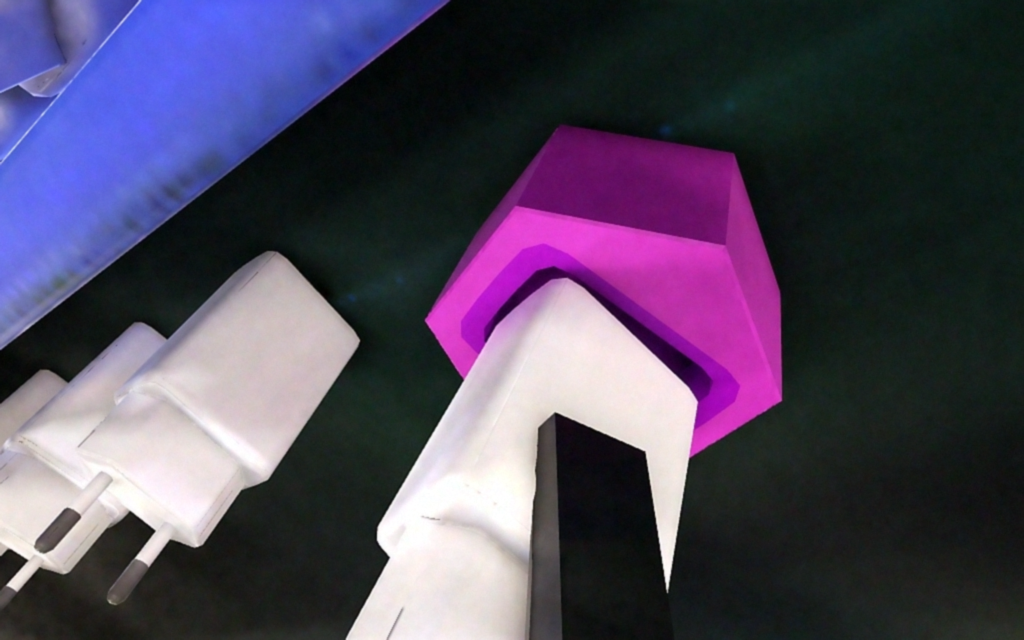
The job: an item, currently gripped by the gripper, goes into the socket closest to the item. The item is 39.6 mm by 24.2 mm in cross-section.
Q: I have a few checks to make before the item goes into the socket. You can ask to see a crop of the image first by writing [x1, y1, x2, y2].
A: [280, 50, 870, 640]
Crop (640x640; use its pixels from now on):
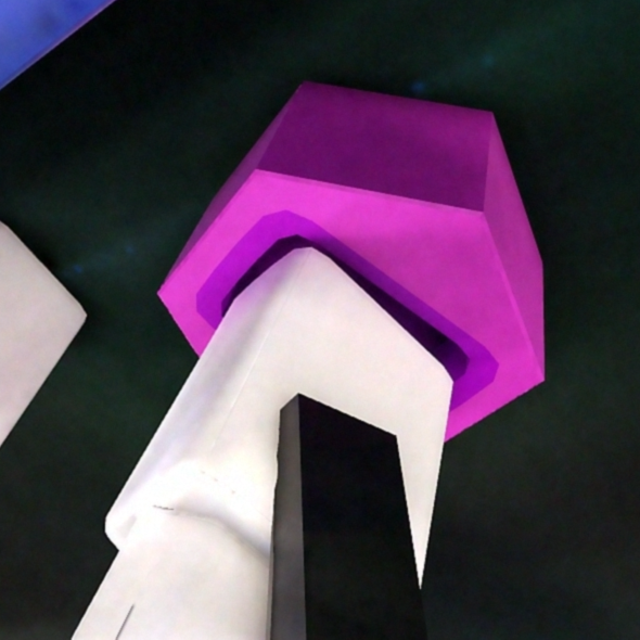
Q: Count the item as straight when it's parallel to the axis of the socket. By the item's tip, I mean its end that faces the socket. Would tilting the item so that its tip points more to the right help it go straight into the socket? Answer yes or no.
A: no
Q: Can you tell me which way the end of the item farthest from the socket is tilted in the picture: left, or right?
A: Left
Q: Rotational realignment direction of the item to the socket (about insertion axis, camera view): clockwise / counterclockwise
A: counterclockwise
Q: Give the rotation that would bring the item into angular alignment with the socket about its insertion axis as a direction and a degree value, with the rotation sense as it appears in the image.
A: anticlockwise 6 deg
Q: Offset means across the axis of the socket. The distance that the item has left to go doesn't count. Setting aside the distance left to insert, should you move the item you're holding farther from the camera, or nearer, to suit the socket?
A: Farther
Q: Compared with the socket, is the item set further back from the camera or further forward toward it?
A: Further forward
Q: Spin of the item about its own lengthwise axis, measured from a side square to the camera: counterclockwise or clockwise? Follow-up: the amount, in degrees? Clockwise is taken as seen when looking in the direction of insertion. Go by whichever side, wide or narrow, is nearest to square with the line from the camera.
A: clockwise, 29°
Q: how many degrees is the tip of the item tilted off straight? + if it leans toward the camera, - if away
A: -4°
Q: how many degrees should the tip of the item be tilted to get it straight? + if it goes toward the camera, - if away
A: +4°
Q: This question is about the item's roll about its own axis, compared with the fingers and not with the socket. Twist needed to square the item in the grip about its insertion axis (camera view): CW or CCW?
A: CCW
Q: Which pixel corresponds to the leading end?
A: (341, 342)
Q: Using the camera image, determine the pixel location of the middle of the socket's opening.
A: (341, 336)
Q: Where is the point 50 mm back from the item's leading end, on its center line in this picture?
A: (260, 565)
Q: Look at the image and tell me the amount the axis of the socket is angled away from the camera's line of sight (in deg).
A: 43°
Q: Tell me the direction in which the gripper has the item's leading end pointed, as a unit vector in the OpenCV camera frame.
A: [0.31, -0.55, 0.78]
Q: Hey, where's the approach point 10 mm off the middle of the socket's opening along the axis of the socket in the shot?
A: (330, 373)
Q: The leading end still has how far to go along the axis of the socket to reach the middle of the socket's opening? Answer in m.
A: 0.0036 m
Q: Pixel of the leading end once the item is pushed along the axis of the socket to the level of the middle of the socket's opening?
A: (345, 329)
